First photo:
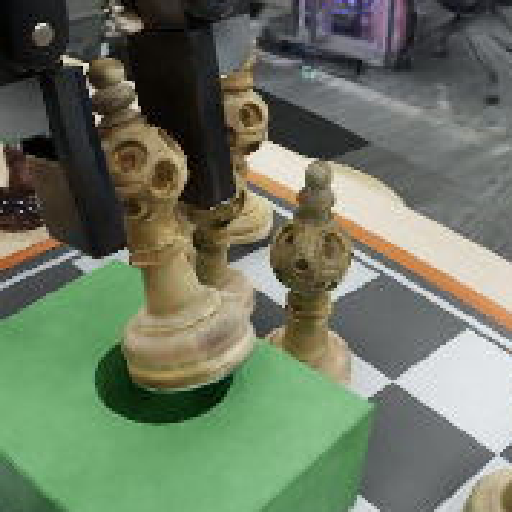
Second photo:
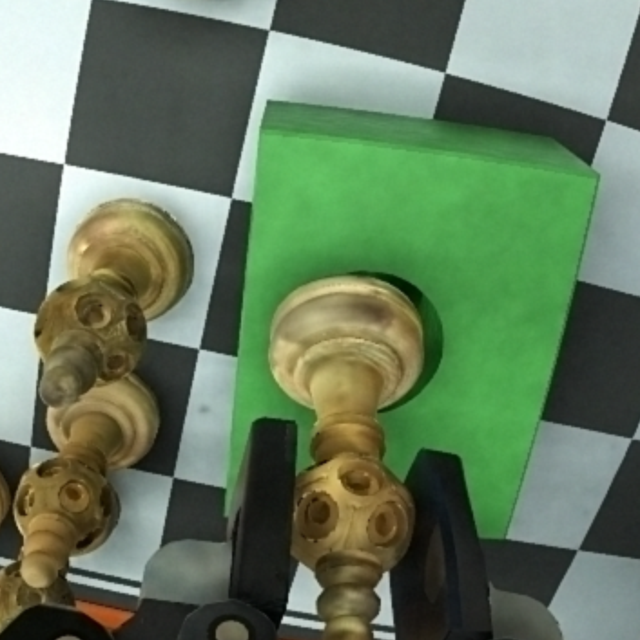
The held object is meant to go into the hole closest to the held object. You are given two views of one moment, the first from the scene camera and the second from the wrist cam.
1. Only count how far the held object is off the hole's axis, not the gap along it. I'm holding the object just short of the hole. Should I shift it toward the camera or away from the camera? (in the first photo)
I should shift it away from the camera.
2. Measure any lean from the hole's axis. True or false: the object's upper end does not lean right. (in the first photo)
true
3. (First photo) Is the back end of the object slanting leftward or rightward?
It slants leftward.
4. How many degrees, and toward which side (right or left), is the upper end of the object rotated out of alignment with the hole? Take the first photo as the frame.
14° to the left
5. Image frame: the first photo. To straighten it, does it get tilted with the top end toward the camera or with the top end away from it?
Top toward
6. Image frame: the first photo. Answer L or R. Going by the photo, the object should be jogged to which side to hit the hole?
L
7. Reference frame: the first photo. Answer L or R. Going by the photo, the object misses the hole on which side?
R
